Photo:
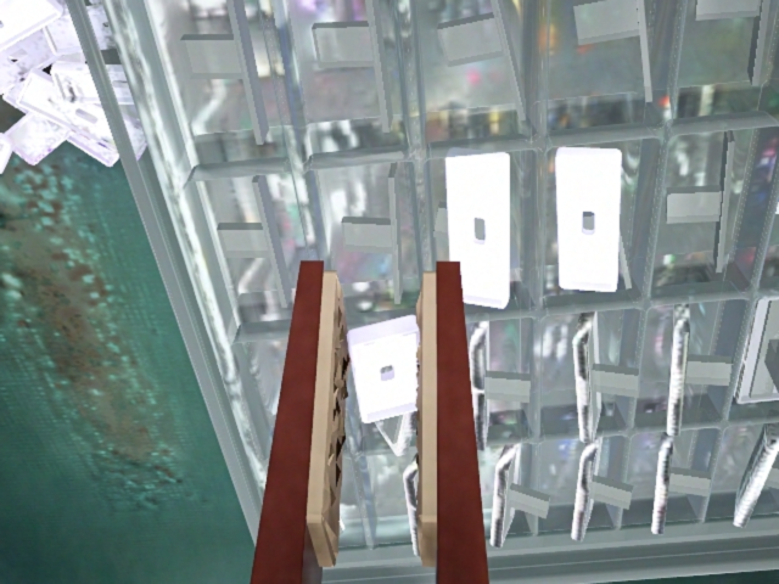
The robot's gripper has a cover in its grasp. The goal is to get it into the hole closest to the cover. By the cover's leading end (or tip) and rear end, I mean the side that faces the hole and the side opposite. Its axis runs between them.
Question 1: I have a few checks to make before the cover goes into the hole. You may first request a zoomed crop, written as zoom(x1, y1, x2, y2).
zoom(120, 80, 570, 530)
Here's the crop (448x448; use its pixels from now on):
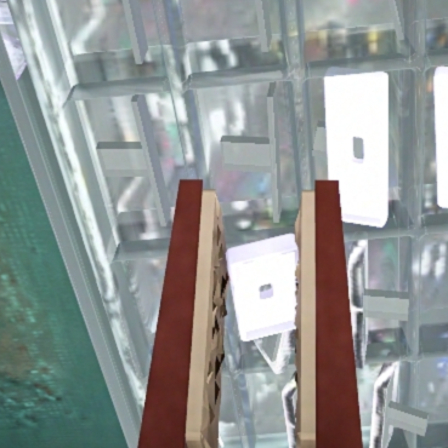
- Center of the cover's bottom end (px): [264, 283]
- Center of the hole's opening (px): [248, 170]
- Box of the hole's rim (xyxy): [180, 80, 307, 246]
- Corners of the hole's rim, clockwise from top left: [180, 91], [292, 80], [307, 238], [210, 246]
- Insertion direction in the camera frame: [-0.03, -0.67, 0.74]
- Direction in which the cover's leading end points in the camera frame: [-0.25, -0.85, 0.47]
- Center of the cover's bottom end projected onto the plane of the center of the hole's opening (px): [260, 177]
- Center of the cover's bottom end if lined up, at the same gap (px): [250, 276]
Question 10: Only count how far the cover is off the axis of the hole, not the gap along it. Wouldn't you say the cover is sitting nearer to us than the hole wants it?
No
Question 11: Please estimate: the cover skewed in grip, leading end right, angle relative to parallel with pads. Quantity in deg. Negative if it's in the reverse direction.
-16
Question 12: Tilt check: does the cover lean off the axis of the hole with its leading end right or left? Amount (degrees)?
13° left
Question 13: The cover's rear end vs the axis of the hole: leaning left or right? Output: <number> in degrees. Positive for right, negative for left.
+13
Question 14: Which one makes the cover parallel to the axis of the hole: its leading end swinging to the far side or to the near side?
Far side
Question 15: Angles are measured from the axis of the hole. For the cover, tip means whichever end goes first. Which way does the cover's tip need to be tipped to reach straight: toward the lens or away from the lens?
Away from the lens, by 19°.
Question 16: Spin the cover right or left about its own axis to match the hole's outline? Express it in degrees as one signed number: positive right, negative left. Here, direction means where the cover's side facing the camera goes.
-1
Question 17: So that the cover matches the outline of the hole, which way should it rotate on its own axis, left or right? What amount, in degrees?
1° left
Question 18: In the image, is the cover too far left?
No
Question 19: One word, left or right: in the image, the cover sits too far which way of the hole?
right
